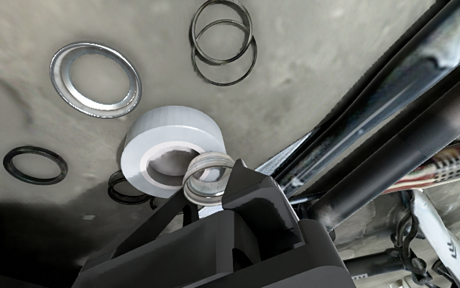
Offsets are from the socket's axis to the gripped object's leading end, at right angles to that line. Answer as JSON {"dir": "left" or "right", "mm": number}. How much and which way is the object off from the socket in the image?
{"dir": "right", "mm": 24.4}
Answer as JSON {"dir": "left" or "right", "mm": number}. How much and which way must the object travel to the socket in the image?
{"dir": "left", "mm": 24.4}
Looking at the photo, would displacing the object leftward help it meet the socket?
Yes
